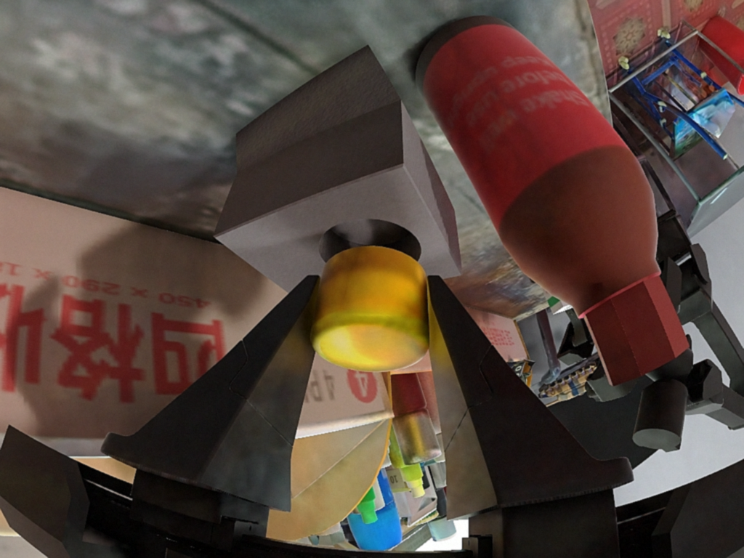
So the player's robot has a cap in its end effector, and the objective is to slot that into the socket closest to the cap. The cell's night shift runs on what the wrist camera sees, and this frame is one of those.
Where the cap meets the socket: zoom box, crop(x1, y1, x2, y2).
crop(270, 180, 530, 440)
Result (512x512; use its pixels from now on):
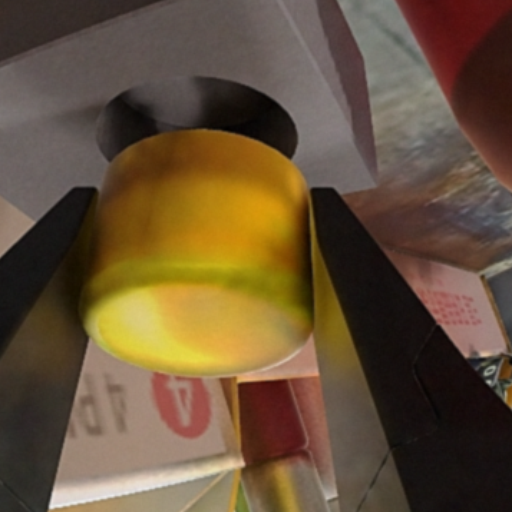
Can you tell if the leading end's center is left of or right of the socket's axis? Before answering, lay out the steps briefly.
Leading end at (204, 192), socket at (196, 141)
Gap along the axis ≈ 10.2 mm
Pushed straight in, it lands at (207, 141)
Its miss has a component of 10.9 px right
Scale that way ≈ 5.81 px/mm
Offset = 10.9 / 5.81 = 1.9 mm
Answer: Right
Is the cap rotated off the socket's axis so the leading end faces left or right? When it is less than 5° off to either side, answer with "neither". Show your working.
Leading end at (204, 192)
20 mm back along its center line: (197, 297)
If it were straight, that would be at (200, 305)
The difference has a component of 3.0 px left
At about 6.7 px/mm, that's 3.0 / 6.7 = 0.4 mm
Its back end leans asin(0.4 / 20) = 1° that way, so its leading end points right
Answer: neither
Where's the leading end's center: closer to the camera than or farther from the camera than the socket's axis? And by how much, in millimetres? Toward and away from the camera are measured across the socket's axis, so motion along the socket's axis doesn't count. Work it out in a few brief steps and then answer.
Leading end at (204, 192), socket at (196, 141)
Gap along the axis ≈ 10.2 mm
Pushed straight in, it lands at (207, 141)
Its miss has a component of 0.8 px closer to the camera
Scale that way ≈ 3.33 px/mm
Offset = 0.8 / 3.33 = 0.2 mm
Answer: 0.2 mm closer
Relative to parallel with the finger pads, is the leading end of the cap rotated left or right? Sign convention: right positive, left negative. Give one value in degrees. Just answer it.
0
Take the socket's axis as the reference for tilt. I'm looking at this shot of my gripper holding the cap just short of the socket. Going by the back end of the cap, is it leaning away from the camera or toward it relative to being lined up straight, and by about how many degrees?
Toward the camera, 8°
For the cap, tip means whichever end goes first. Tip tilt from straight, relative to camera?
8° away from the camera.
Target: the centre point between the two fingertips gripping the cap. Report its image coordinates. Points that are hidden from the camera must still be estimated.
(211, 200)
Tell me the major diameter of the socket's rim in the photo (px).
203
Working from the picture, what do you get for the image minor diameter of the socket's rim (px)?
117
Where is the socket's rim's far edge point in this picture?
(194, 193)
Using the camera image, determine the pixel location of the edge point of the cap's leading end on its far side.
(201, 248)
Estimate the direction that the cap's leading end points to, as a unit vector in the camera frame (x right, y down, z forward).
[0.06, -0.78, 0.62]
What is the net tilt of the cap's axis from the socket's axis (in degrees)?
8
